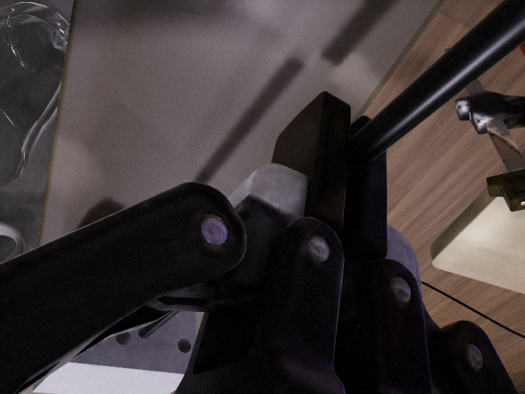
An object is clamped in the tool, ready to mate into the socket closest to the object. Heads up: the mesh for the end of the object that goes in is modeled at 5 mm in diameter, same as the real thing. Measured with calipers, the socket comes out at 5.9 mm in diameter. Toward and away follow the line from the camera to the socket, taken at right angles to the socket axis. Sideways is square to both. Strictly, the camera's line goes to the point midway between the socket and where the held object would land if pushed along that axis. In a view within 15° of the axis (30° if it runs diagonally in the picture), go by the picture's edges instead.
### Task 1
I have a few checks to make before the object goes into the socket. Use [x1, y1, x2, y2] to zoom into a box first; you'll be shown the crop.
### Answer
[100, 290, 200, 390]
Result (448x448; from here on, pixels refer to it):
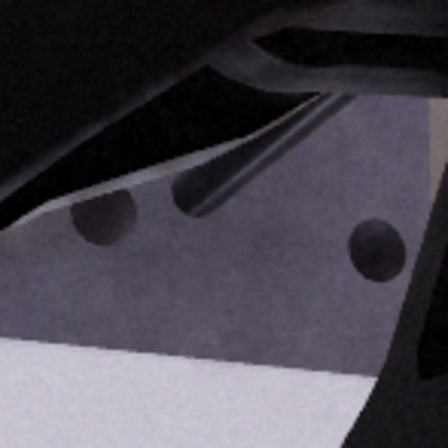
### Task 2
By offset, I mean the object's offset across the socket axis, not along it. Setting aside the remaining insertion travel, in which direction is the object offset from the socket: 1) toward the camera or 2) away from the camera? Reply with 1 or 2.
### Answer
2
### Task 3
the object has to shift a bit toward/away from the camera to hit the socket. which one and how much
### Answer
toward, 4.5 mm
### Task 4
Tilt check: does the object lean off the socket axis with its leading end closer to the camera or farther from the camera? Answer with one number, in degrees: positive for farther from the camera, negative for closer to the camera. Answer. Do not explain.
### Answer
4.3
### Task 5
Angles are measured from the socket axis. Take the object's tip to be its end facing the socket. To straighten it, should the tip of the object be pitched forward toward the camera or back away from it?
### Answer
The tip should be pitched forward toward the camera.
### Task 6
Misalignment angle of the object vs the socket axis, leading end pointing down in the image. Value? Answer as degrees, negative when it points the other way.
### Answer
0.0
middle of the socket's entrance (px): [104, 211]
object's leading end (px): [193, 194]
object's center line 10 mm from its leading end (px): [239, 154]
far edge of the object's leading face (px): [212, 177]
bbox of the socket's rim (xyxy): [70, 177, 137, 246]
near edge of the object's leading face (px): [173, 211]
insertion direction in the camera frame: [-0.59, 0.55, 0.60]
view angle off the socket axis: 30.2°
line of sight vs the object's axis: 27.8°
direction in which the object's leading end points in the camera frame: [-0.55, 0.52, 0.66]
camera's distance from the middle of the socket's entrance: 18.9 cm
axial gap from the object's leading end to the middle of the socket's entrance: 4.6 mm
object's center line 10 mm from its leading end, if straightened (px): [245, 149]
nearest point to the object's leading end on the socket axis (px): [126, 191]
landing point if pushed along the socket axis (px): [170, 214]
